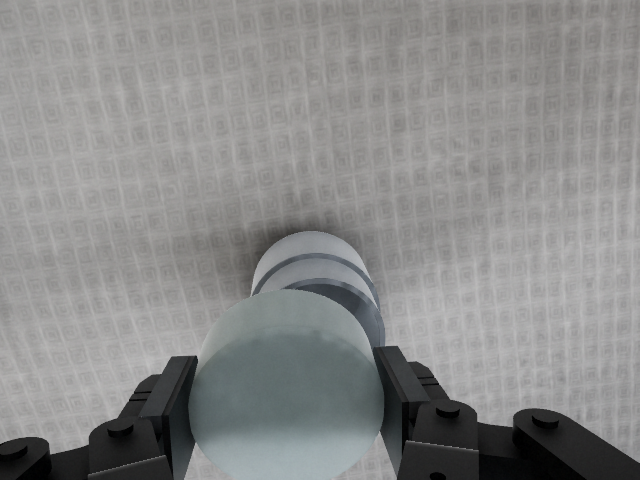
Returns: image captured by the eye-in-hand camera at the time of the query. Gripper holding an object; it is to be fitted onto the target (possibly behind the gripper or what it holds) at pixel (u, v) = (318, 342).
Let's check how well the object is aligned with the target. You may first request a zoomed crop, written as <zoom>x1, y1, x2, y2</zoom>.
<zoom>180, 160, 500, 480</zoom>
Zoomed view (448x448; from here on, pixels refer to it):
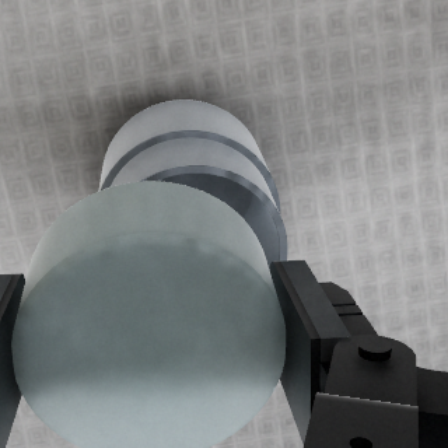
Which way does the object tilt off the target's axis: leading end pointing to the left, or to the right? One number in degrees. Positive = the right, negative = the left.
0
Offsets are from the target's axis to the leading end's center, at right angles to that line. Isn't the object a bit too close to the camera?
Yes
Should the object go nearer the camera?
No
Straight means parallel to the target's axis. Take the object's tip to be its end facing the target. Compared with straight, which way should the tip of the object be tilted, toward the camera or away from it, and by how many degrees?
Away from the camera, 5°
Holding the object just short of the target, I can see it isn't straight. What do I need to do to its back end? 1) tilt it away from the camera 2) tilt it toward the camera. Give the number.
2
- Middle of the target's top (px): [193, 254]
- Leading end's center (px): [149, 288]
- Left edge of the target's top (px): [97, 262]
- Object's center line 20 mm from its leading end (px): [150, 350]
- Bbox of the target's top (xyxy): [99, 167, 285, 337]
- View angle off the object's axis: 34°
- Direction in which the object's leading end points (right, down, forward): [-0.07, -0.35, 0.93]
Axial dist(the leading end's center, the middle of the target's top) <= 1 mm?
No
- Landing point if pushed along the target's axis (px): [149, 255]
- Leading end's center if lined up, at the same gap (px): [198, 288]
